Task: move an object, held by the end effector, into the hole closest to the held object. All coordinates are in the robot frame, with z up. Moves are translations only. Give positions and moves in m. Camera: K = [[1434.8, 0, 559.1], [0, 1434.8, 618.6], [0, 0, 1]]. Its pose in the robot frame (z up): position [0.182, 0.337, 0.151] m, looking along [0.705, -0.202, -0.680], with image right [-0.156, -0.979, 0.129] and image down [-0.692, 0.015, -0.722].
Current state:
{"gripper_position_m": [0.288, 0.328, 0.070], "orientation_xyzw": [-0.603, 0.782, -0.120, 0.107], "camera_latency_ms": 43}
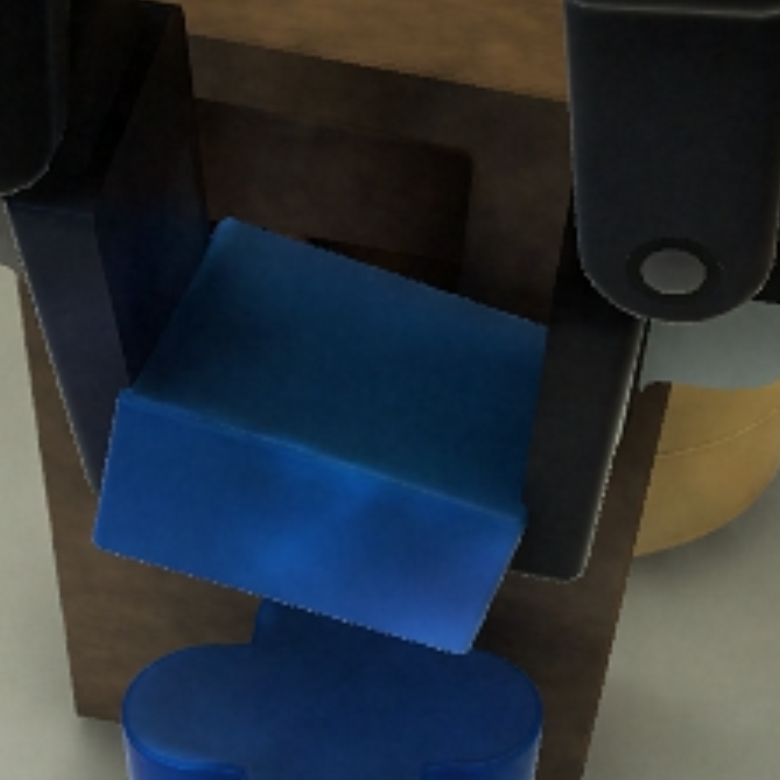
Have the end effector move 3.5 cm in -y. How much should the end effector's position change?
[0.000, -0.035, 0.000]
